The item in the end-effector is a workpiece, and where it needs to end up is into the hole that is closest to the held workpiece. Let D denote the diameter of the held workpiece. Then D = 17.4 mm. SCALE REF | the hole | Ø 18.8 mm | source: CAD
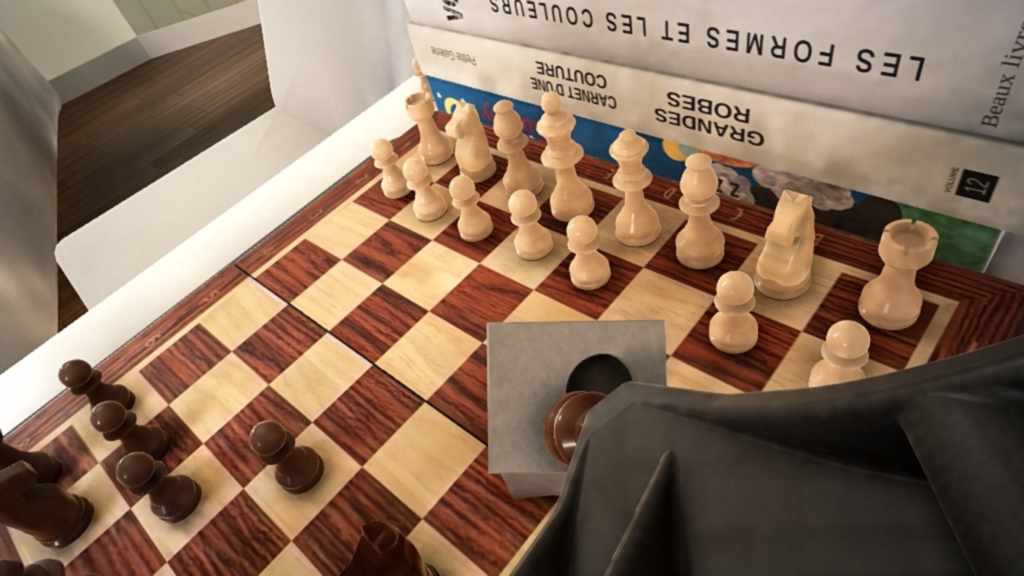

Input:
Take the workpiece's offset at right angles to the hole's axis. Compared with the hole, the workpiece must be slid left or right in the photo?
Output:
Right
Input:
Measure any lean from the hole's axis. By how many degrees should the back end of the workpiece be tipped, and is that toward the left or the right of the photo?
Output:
21°, toward the left.
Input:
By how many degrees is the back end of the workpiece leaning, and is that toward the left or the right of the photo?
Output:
21°, toward the right.
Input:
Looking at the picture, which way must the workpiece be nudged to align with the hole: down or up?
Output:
Up
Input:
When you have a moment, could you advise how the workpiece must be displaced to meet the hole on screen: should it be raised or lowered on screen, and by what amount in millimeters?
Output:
Raised, 8 mm
